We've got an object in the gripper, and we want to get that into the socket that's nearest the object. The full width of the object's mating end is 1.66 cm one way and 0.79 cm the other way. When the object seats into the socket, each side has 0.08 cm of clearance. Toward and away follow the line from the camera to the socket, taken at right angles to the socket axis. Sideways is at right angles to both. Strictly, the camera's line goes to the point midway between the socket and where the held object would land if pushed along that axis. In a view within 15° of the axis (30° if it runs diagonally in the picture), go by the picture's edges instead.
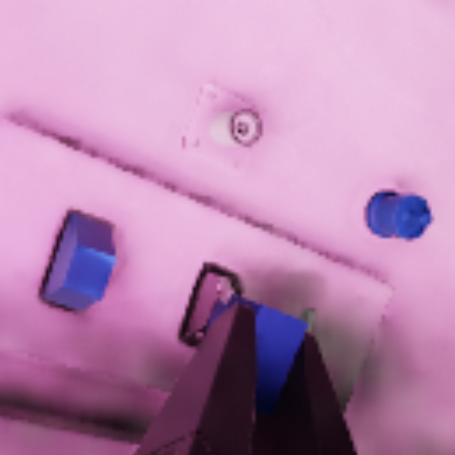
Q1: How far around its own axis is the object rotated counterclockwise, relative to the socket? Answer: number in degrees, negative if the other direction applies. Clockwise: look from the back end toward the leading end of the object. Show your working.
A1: Across its leading end, its midline runs from [204, 369] to [230, 305]
Matched to the socket, that would run from [206, 370] to [228, 304]
So it's rolled about 3° clockwise
Answer: -3

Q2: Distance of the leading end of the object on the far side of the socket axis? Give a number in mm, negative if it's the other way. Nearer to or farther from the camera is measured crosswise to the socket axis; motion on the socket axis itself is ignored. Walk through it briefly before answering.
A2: Leading end at [217, 337], socket at [212, 309]
Gap along the axis ≈ 19.4 mm
Pushed straight in, it lands at [191, 319]
Its miss has a component of 12.9 px to the near side
Scale that way ≈ 3.5 px/mm
Offset = 12.9 / 3.5 = 3.7 mm
Answer: -3.7

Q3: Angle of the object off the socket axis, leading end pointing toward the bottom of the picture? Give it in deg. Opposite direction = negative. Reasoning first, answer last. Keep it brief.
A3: Leading end at [217, 337]
20 mm back along its center line: [253, 355]
If it were straight, that would be at [250, 359]
The difference has a component of 5.2 px toward the top of the picture
At about 4.68 px/mm, that's 5.2 / 4.68 = 1.1 mm
Its back end leans asin(1.1 / 20) = 3° that way, so its leading end points toward the bottom of the picture
Answer: 3
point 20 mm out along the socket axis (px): [241, 326]
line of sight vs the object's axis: 25°
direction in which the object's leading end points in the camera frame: [-0.48, -0.22, 0.85]
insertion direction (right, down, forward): [-0.46, -0.27, 0.85]
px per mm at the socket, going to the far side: 3.5
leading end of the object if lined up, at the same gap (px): [240, 325]
